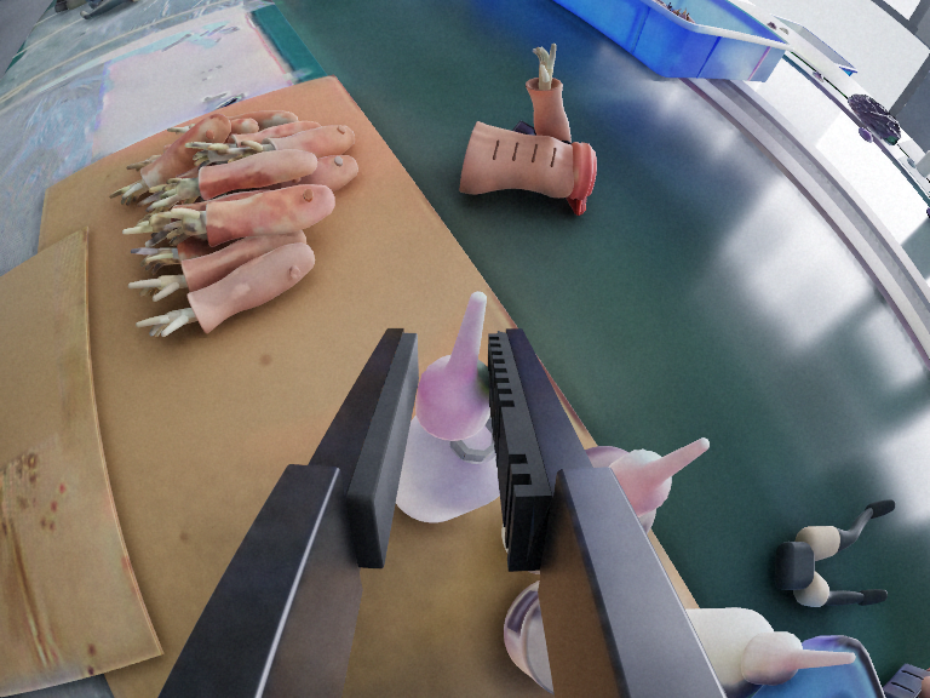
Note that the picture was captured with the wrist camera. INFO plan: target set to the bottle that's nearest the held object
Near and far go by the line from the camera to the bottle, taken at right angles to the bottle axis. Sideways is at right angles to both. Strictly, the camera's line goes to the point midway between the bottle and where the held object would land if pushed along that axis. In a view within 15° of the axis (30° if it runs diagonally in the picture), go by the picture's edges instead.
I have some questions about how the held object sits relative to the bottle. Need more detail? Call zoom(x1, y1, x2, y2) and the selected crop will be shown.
zoom(360, 270, 610, 520)
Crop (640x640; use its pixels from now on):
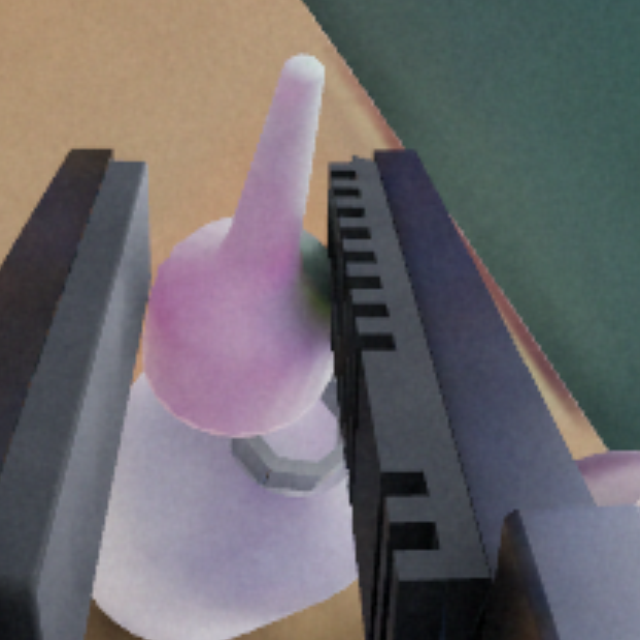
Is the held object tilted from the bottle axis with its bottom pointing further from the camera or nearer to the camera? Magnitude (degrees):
nearer, 13°
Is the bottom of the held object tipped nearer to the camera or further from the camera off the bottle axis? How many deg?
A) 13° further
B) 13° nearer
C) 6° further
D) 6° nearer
B
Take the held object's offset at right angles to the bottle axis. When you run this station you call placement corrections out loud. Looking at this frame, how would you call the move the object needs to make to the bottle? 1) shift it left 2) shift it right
2
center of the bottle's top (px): (301, 413)
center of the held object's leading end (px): (234, 361)
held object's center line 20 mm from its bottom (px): (266, 211)
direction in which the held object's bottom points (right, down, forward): [-0.14, 0.66, 0.74]
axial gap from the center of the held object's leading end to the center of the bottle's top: 8.7 mm
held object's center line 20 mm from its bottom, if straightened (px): (263, 267)
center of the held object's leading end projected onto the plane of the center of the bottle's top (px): (224, 391)
